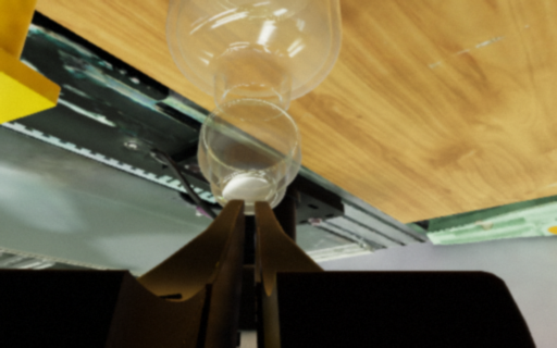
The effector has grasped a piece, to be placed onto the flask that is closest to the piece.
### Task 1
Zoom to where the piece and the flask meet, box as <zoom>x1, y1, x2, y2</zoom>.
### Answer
<zoom>150, 10, 370, 230</zoom>
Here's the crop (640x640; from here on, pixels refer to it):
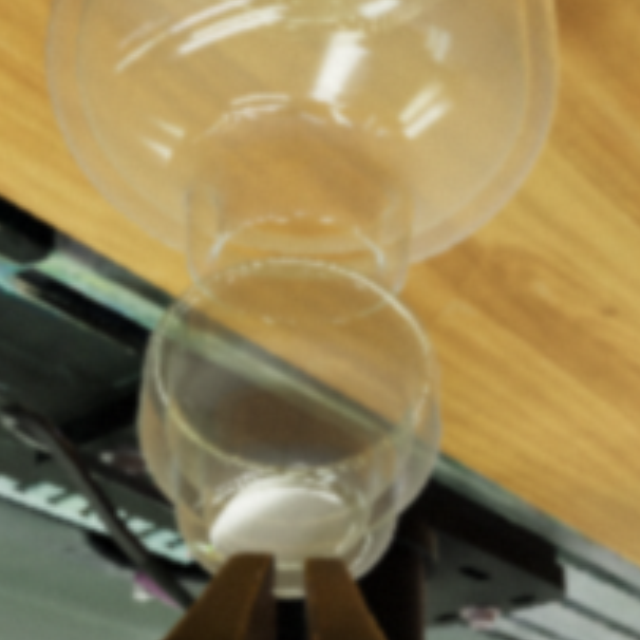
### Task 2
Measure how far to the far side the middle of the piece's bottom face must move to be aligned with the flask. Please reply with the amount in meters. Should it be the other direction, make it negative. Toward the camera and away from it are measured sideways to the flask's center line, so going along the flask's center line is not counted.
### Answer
-0.001
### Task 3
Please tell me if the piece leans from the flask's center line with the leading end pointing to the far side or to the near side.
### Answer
far side
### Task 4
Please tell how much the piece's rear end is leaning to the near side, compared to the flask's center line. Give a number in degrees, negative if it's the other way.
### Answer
22
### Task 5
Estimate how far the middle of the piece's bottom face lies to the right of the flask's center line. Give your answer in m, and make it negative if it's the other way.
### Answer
0.000
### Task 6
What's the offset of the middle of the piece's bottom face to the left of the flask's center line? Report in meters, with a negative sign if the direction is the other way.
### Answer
0.000
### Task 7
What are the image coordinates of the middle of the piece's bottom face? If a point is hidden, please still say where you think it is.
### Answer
[292, 375]
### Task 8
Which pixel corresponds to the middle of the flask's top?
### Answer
[297, 276]
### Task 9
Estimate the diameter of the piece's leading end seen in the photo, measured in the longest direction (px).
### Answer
293
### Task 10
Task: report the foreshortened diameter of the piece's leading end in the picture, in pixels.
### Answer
228
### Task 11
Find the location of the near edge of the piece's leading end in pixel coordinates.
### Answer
[297, 251]
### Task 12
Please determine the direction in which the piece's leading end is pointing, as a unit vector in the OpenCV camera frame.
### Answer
[-0.02, -0.69, 0.72]
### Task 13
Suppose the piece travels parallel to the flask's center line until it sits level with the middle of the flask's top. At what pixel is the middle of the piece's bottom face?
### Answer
[296, 279]
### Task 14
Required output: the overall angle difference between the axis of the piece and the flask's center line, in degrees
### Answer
22
